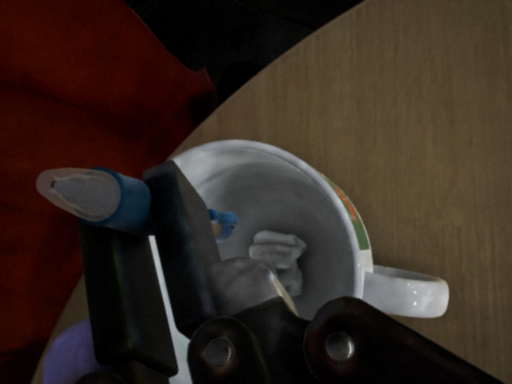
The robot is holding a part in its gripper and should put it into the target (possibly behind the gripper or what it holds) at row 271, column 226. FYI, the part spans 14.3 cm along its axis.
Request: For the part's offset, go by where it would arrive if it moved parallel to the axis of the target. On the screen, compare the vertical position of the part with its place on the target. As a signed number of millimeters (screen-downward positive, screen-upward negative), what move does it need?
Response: +16.5 mm
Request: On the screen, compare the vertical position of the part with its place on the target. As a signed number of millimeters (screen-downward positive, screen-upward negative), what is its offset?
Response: -16.5 mm
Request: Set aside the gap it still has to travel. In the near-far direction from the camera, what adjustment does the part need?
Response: Move it farther from the camera.
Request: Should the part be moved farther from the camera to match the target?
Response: Yes
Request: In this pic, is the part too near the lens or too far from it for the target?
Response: Too near
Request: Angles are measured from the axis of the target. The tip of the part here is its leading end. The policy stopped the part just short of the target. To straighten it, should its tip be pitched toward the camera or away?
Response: Its tip should be pitched toward the camera.
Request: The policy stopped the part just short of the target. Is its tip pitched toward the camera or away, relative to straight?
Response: Its tip is pitched away from the camera.
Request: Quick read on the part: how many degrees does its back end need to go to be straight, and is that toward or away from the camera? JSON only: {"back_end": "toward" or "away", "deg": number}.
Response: {"back_end": "away", "deg": 11}
